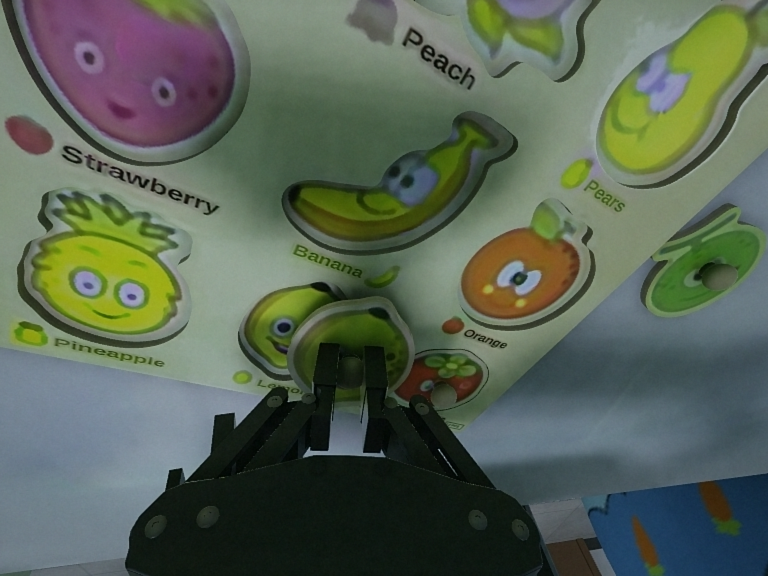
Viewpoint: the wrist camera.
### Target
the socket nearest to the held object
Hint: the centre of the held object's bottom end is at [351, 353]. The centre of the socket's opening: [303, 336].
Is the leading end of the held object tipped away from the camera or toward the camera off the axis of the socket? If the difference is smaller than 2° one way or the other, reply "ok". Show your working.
Leading end at [351, 353]
10 mm back along its center line: [350, 371]
If it were straight, that would be at [353, 373]
The difference has a component of 2.1 px toward the camera
At about 1.74 px/mm, that's 2.1 / 1.74 = 1.2 mm
Its tail end leans asin(1.2 / 10) = 7° that way, so its leading end points away from the camera
=> away
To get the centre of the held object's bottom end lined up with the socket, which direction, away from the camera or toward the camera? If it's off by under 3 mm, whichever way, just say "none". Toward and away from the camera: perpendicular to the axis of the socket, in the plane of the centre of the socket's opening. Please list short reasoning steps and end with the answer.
Leading end at [351, 353], socket at [303, 336]
Gap along the axis ≈ 11.2 mm
Pushed straight in, it lands at [349, 334]
Its miss has a component of 0.1 px away from the camera
Scale that way ≈ 1.72 px/mm
Offset = 0.1 / 1.72 = 0.1 mm
=> none
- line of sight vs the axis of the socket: 45°
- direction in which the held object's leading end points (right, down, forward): [-0.05, -0.51, 0.86]
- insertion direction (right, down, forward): [-0.15, -0.61, 0.78]
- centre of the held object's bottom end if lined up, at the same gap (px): [302, 357]
